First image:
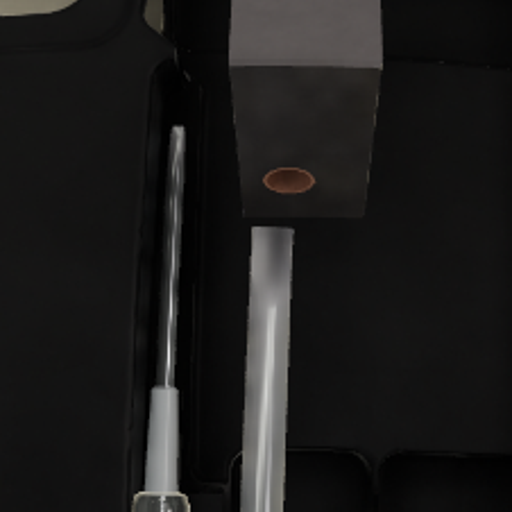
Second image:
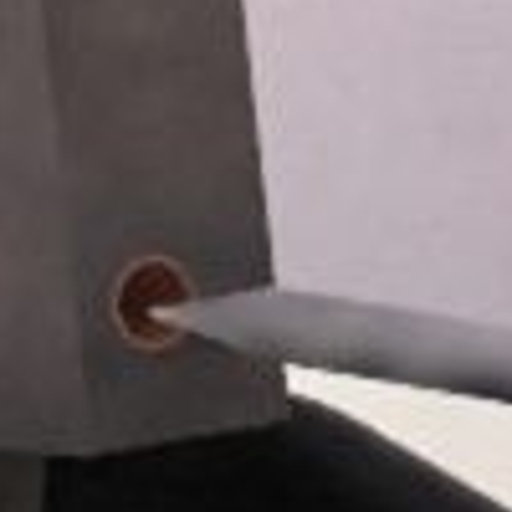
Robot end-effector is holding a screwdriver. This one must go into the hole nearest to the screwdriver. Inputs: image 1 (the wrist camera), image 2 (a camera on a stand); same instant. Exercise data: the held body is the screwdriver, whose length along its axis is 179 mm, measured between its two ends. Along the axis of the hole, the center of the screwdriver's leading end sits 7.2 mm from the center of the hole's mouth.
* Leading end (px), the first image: (272, 228)
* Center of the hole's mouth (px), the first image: (289, 180)
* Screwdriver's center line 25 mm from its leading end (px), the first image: (265, 418)
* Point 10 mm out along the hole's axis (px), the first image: (287, 248)
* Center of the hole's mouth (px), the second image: (154, 302)
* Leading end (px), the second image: (182, 309)
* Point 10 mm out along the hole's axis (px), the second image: (228, 306)
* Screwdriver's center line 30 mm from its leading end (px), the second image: (414, 347)
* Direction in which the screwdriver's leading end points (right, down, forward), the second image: [-0.48, -0.02, 0.88]
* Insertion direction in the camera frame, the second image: [-0.49, 0.04, 0.87]
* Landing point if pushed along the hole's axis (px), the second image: (130, 306)
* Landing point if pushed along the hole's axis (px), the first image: (273, 180)
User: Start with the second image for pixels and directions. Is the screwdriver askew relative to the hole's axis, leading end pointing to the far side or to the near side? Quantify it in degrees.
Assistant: 0°
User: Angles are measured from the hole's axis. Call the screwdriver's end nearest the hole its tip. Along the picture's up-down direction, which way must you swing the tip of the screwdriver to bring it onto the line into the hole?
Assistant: Downward
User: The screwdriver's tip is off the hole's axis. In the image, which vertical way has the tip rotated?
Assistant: Up
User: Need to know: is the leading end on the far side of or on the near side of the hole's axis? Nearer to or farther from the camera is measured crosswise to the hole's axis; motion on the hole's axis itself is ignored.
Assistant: Near side
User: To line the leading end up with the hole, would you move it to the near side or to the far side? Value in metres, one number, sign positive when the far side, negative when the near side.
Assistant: 0.0019
